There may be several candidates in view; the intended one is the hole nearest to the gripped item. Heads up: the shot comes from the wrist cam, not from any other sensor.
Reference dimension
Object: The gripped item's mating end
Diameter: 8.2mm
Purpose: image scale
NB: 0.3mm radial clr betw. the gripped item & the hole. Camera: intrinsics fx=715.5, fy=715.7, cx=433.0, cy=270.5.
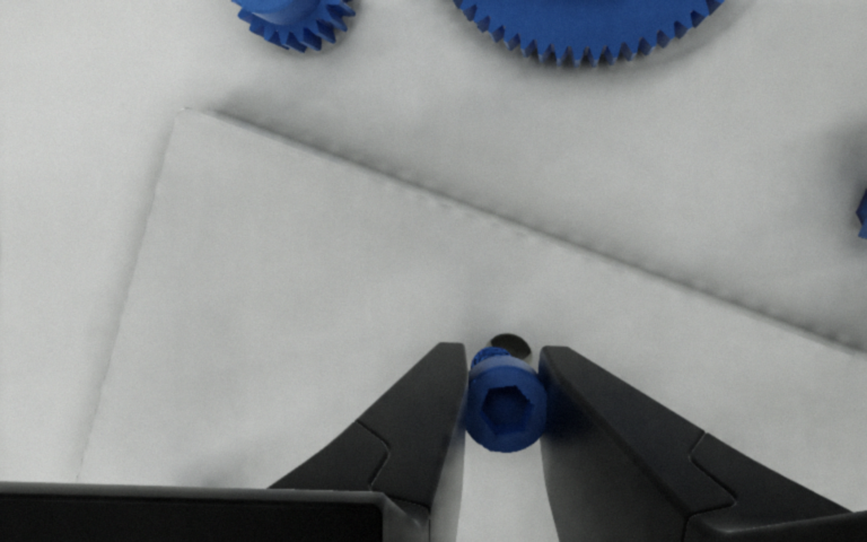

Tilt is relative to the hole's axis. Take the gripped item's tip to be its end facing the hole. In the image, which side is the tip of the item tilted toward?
Left

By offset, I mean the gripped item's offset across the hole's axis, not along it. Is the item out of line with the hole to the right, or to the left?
left

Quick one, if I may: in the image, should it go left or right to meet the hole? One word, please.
right

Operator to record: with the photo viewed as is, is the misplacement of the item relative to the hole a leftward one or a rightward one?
Leftward

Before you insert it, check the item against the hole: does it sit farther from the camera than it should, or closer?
Farther

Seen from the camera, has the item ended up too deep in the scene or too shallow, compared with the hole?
Too deep

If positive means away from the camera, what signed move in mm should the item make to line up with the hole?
-2.1 mm

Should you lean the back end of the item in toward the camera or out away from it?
away

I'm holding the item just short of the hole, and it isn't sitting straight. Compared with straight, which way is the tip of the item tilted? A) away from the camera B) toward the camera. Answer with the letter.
A
